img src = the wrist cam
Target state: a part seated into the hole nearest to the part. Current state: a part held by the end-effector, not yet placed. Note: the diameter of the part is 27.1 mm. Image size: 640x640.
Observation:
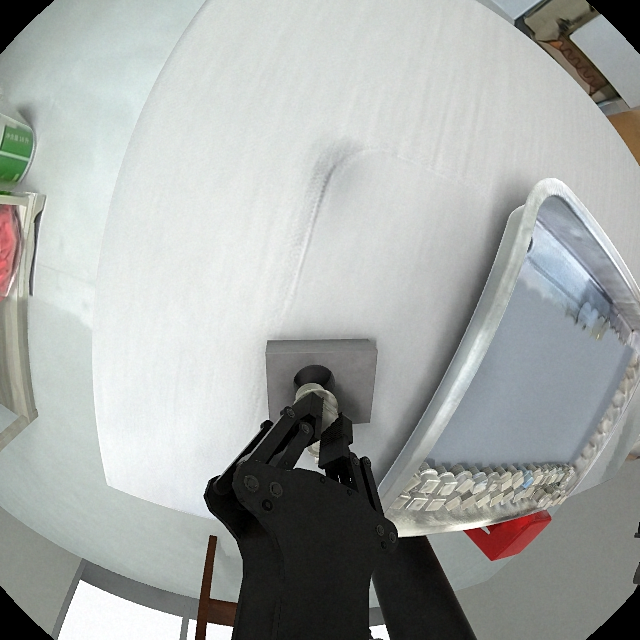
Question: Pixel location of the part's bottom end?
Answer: (310, 395)
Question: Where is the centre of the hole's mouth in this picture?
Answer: (314, 384)
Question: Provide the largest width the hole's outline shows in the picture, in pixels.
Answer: 43 px
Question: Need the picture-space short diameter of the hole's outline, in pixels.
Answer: 37 px
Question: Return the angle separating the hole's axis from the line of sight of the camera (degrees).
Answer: 28.0°
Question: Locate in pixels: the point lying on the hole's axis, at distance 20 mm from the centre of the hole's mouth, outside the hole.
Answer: (317, 399)
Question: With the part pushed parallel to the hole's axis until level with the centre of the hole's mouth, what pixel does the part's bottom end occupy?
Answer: (309, 390)
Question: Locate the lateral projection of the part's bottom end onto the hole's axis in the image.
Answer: (315, 389)
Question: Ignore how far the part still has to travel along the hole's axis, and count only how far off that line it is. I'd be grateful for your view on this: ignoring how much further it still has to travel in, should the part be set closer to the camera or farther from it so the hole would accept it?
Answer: closer
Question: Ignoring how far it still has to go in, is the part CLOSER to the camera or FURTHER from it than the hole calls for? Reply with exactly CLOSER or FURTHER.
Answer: FURTHER
